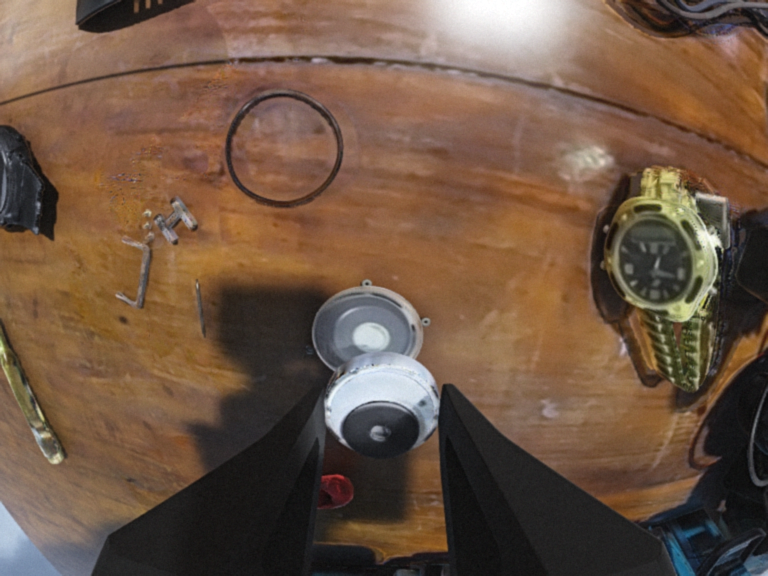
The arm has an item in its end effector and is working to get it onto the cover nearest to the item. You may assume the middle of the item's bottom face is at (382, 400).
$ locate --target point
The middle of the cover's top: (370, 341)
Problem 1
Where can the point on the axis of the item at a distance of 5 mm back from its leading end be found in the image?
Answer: (382, 410)
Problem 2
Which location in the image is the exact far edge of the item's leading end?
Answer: (378, 441)
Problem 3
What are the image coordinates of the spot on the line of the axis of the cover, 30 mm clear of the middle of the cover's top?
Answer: (365, 388)
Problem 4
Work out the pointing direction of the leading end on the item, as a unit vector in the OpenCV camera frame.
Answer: [0.00, -0.34, 0.94]
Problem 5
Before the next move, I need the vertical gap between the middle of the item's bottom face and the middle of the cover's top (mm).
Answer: 32.6
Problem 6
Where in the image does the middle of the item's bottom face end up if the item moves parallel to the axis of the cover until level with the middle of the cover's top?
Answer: (384, 347)
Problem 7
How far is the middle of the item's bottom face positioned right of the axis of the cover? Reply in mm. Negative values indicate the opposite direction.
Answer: 5.5
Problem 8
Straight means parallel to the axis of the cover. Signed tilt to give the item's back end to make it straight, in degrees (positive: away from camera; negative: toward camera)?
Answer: +2°
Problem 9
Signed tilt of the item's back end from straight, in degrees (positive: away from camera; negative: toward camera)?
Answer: -2°
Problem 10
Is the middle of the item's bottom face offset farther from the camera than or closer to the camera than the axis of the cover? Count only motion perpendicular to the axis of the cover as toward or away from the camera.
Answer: farther
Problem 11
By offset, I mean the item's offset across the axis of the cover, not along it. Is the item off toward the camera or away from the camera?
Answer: away from the camera
